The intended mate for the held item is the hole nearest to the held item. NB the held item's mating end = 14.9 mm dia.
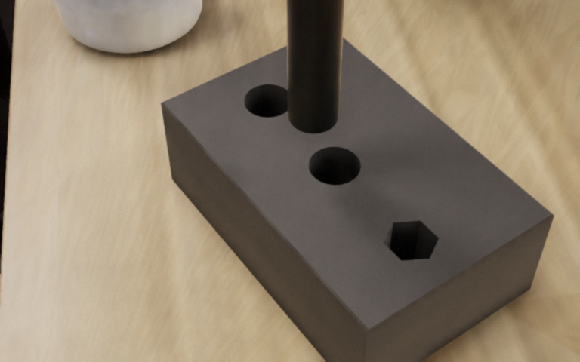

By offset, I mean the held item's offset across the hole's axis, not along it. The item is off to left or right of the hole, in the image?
Left

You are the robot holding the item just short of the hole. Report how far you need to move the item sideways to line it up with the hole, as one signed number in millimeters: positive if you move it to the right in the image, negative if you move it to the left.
+7.0 mm

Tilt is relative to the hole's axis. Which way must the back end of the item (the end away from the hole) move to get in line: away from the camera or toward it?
Away from the camera

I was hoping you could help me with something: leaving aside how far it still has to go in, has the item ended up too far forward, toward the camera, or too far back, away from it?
forward

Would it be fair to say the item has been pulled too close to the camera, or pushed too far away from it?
pulled
